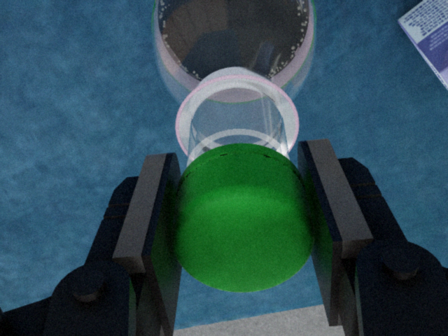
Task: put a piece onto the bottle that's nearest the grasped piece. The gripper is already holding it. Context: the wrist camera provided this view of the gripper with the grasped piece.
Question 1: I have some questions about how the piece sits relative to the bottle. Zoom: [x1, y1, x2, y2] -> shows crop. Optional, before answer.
[140, 60, 350, 270]
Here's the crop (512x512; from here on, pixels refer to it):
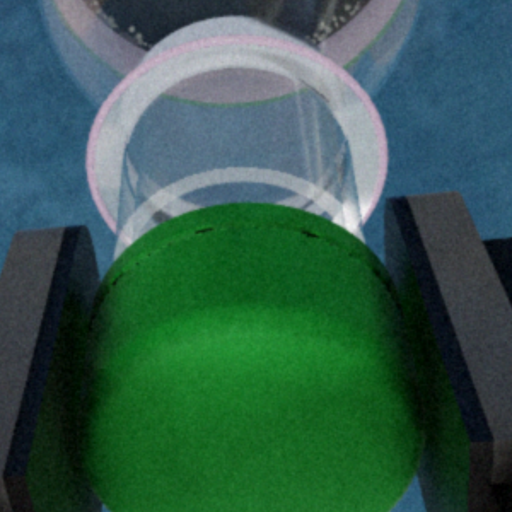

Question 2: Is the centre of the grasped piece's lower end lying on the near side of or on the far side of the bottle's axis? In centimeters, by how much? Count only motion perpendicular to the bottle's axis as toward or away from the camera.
Far side, 0.49 cm

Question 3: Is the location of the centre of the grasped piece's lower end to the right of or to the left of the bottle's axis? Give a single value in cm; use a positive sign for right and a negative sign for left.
+0.04

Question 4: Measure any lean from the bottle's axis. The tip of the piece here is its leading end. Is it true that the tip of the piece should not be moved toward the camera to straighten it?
No

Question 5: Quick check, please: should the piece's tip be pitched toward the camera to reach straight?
Yes
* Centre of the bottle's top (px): (239, 271)
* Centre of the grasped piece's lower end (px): (245, 336)
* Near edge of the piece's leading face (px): (241, 201)
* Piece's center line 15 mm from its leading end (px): (250, 443)
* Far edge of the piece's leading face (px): (249, 450)
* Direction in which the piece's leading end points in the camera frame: [0.01, -0.55, 0.83]
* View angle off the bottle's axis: 41°
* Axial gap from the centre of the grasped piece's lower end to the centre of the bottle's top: 0.41 cm
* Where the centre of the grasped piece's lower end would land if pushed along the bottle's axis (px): (244, 307)
